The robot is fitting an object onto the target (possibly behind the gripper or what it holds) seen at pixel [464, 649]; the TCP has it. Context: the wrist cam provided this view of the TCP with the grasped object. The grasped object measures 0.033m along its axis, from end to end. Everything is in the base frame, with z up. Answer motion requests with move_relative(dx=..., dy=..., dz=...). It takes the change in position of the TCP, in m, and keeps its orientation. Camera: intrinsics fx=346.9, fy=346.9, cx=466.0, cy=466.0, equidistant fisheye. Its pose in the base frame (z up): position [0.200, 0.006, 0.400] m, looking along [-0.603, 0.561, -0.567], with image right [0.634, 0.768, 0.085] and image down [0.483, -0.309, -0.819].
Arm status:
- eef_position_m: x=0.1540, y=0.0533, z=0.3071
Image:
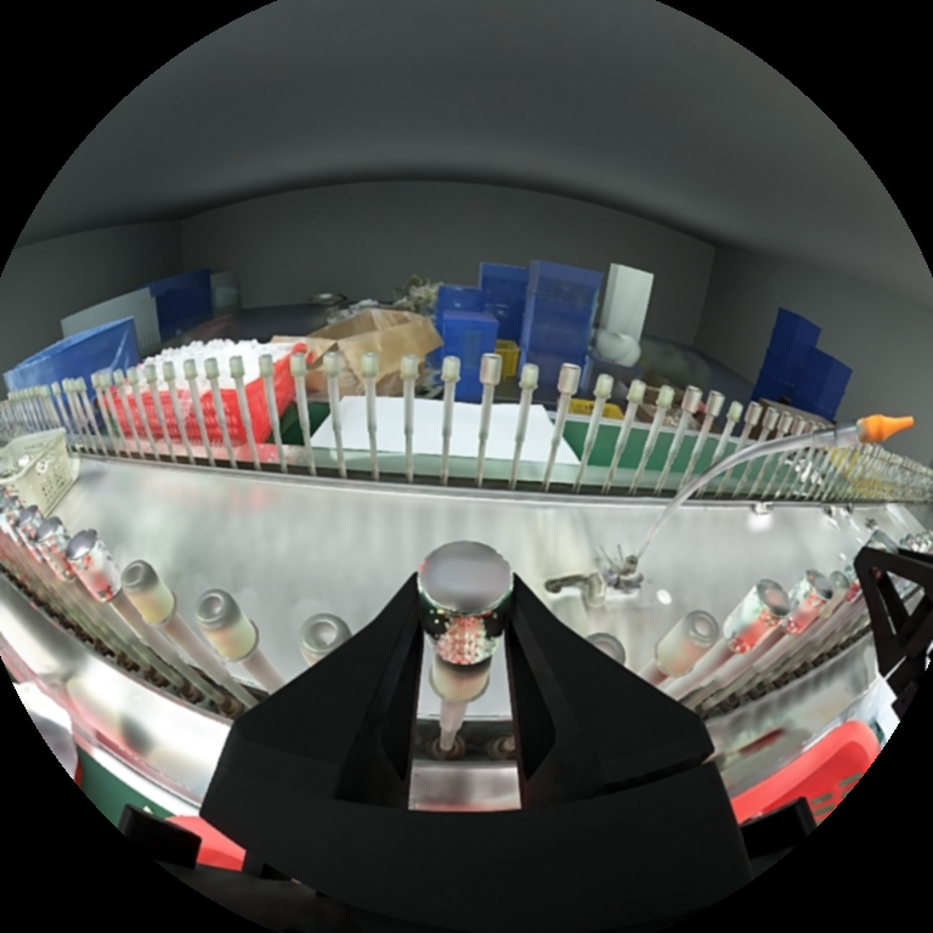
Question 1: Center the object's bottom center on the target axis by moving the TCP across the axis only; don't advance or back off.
move_relative(dx=0.0040, dy=-0.0026, dz=0.0000)
